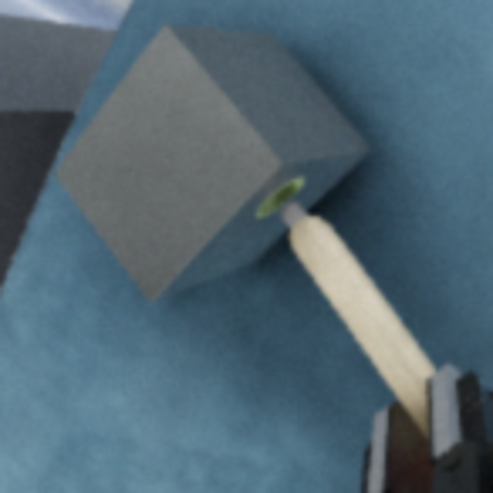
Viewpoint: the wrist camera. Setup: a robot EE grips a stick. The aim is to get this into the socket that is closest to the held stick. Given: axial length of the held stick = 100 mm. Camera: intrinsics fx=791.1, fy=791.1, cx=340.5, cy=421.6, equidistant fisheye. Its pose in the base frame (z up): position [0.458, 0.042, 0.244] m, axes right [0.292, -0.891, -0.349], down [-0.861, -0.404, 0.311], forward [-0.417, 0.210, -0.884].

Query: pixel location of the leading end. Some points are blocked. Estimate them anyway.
[287, 205]
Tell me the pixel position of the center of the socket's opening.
[280, 197]
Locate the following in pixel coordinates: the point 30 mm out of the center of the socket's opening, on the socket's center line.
[346, 279]
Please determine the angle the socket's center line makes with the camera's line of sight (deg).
76°
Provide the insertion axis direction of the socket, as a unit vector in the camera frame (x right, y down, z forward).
[-0.62, -0.79, -0.03]
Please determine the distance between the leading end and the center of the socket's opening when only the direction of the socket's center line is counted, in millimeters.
3 mm
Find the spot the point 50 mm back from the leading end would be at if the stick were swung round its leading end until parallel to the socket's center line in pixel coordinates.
[397, 344]
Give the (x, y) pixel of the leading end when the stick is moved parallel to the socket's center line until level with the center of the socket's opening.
[281, 198]
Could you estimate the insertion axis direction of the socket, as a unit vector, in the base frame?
[0.51, 0.86, 0.00]
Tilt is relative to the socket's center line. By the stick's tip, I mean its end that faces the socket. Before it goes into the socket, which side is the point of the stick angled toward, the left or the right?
It's angled toward the right.
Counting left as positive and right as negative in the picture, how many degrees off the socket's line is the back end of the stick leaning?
2°
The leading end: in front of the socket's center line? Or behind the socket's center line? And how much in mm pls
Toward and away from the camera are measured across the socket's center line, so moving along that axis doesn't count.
Can't tell exactly from this view: somewhere between 2 mm in front and 15 mm behind. A closer look or another angle would help.
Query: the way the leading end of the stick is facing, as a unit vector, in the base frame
[0.52, 0.85, -0.09]
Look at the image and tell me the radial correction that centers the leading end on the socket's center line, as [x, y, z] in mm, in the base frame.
[0.6, -0.4, 1.8]
